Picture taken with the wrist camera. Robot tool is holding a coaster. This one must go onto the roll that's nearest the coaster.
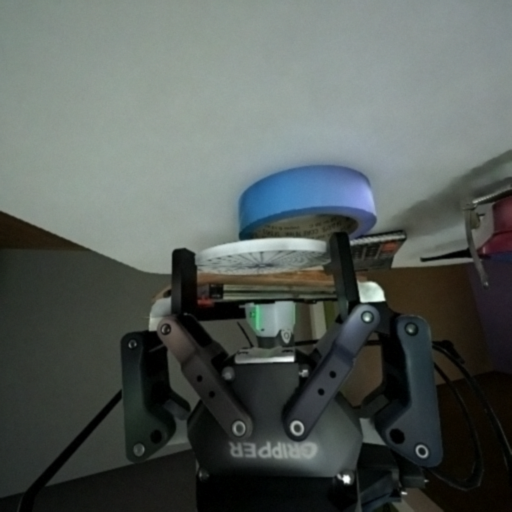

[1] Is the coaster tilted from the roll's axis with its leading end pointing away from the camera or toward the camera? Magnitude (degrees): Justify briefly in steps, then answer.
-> If it were straight, the coaster would be seen about 77° from end-on
It's seen about 79° from end-on
Its tail end leans 79 - 77 = 2° away from the camera, so its leading end points toward the camera
=> toward, 2 degrees
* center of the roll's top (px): (303, 234)
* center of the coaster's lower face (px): (263, 256)
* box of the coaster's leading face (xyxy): [193, 236, 334, 267]
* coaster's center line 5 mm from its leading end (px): (264, 262)
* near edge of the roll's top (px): (309, 206)
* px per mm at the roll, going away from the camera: 0.4
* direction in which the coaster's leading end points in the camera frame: [-0.06, -0.98, 0.20]
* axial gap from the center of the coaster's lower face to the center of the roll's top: 13.2 mm
